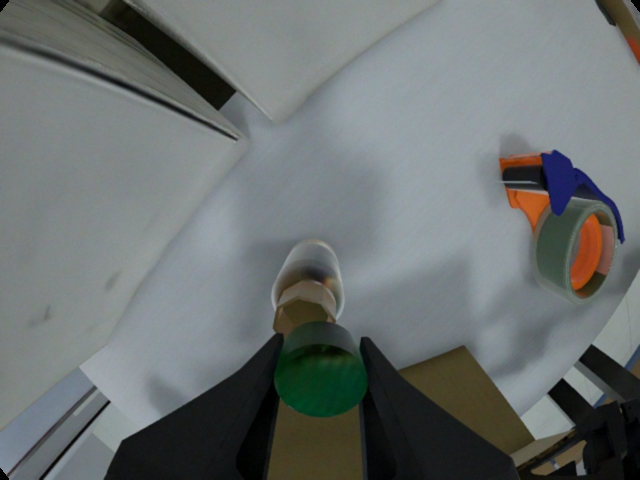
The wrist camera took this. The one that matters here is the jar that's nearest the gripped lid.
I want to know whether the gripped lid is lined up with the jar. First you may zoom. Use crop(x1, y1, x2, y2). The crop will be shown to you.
crop(260, 270, 410, 420)
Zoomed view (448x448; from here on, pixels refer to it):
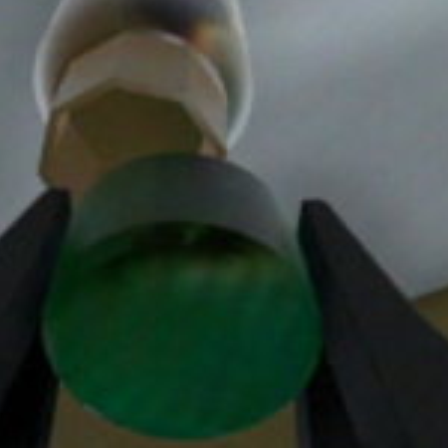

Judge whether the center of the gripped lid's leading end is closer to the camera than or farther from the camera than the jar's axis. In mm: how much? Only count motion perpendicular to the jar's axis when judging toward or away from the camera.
farther, 9.9 mm

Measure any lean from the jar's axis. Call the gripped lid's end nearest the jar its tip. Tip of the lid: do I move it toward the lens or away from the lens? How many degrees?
Toward the lens, 7°
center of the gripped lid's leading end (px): (181, 256)
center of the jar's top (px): (130, 165)
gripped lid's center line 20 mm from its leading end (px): (178, 335)
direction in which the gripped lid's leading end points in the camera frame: [0.02, -0.06, 1.00]
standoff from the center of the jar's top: 6.6 mm
